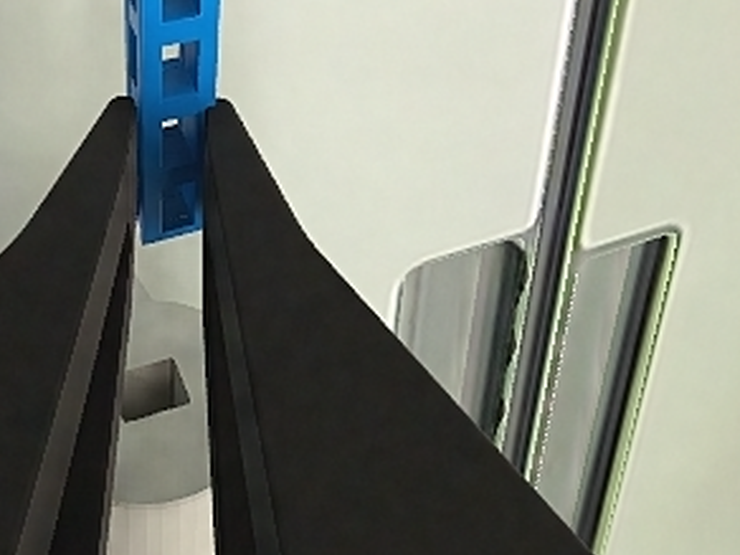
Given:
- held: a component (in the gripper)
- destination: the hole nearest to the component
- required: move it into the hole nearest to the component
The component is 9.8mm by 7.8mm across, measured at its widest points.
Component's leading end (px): [169, 216]
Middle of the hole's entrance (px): [149, 389]
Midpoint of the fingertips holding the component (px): [170, 132]
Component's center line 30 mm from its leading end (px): [170, 45]
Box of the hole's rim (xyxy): [109, 357, 191, 423]
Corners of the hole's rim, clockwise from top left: [109, 375], [173, 357], [191, 402], [124, 423]
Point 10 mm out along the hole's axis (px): [149, 342]
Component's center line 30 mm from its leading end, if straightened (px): [170, 23]

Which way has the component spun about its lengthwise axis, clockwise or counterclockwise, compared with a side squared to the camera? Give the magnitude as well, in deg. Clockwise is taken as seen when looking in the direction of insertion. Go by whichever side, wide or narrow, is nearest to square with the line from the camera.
Counterclockwise, 18°

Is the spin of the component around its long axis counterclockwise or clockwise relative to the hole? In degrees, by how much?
Clockwise, 1°

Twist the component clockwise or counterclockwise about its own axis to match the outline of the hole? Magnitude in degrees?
Counterclockwise, 1°

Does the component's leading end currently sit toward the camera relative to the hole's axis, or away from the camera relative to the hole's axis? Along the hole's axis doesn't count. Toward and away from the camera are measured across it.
Toward

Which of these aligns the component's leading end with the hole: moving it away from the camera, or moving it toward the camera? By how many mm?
Away, 7.5 mm

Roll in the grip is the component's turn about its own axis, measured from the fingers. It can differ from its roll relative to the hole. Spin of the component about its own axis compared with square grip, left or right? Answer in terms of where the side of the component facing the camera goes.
Right

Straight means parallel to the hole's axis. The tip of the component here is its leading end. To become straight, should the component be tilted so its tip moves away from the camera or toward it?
It should be tilted so its tip moves toward the camera.

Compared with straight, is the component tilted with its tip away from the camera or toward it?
It's tilted with its tip away from the camera.
